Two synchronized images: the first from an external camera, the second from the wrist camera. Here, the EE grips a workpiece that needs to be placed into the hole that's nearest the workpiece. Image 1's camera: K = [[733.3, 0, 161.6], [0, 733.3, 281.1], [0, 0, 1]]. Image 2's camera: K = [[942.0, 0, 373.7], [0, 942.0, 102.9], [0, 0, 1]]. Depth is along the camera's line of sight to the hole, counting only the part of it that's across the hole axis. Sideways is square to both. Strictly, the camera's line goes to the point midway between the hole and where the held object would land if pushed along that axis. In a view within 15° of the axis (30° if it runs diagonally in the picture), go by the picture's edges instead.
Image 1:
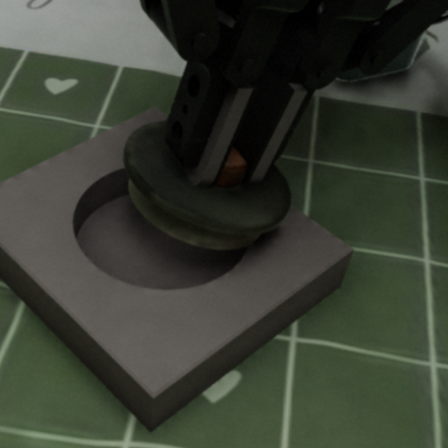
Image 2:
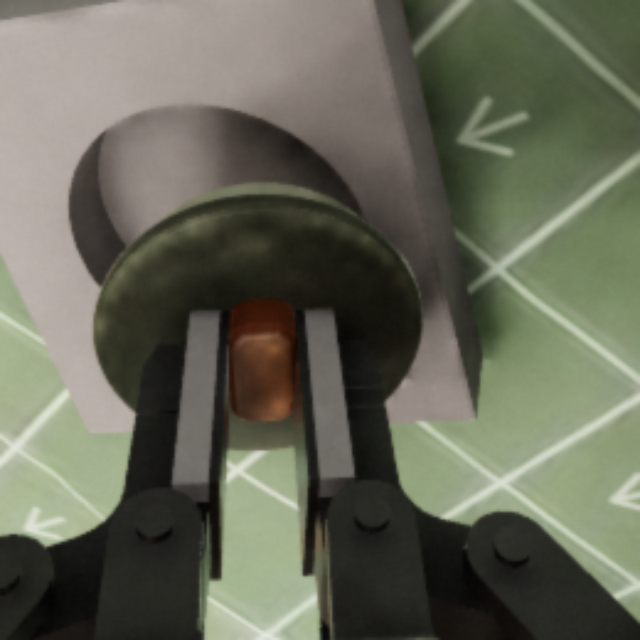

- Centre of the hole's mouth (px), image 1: (162, 221)
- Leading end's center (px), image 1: (196, 202)
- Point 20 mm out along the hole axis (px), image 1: (166, 178)
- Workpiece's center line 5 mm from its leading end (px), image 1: (201, 191)
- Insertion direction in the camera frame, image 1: [-0.05, 0.65, 0.76]
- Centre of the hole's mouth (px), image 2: (217, 242)
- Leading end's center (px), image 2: (261, 287)
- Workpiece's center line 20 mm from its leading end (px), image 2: (261, 362)
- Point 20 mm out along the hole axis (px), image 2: (183, 309)
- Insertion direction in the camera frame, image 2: [0.17, -0.48, 0.86]
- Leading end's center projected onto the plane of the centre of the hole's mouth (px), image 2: (271, 262)
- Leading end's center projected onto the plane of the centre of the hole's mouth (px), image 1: (194, 218)

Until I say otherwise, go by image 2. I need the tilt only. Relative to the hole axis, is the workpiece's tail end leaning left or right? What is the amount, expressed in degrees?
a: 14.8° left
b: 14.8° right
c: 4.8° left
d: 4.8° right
b

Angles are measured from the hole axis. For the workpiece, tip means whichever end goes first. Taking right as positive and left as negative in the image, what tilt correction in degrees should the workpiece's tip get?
14.8°
